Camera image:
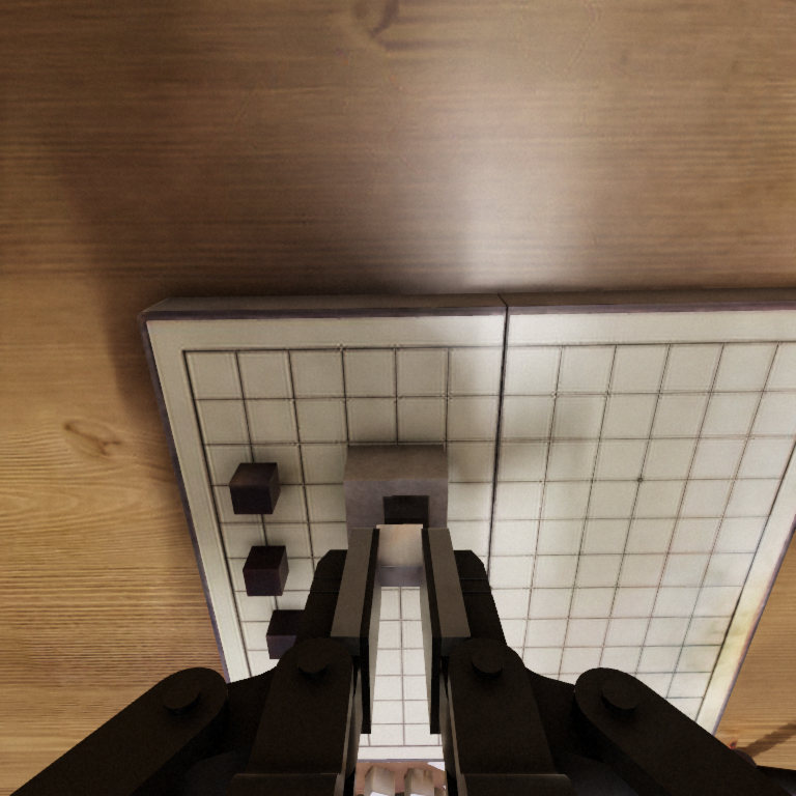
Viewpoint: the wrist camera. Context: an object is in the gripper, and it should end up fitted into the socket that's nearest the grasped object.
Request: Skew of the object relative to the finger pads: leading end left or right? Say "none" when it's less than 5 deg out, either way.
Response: none

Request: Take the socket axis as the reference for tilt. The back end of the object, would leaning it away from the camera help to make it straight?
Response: No

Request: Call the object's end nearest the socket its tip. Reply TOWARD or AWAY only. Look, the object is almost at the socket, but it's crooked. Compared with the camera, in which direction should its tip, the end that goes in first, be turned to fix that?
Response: AWAY

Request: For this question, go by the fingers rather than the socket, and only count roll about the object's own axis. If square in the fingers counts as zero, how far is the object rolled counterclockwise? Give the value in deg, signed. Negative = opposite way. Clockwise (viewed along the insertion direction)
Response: 1.9

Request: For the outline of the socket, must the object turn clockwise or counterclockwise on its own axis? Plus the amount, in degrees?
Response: 1.0 deg clockwise

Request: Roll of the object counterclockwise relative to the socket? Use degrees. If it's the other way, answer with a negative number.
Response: 1.0

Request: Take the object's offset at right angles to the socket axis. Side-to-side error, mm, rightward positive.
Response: -1.5 mm

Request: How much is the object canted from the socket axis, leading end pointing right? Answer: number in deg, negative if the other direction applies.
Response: 0.5

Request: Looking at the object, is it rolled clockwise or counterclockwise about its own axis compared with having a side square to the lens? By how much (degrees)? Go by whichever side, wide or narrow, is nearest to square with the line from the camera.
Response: 2.1 deg counterclockwise

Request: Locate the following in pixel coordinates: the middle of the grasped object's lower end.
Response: (400, 535)

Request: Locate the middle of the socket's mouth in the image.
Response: (406, 514)

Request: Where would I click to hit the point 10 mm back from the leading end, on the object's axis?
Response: (400, 574)

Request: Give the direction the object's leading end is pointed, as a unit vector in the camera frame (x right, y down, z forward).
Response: [0.01, -0.71, 0.70]

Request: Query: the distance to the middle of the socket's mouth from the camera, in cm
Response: 13.2 cm

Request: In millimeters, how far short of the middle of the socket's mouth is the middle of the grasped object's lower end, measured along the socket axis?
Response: 7.7 mm

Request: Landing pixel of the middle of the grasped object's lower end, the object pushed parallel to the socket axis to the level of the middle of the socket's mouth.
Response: (400, 515)

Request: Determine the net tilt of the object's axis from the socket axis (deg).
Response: 21.2
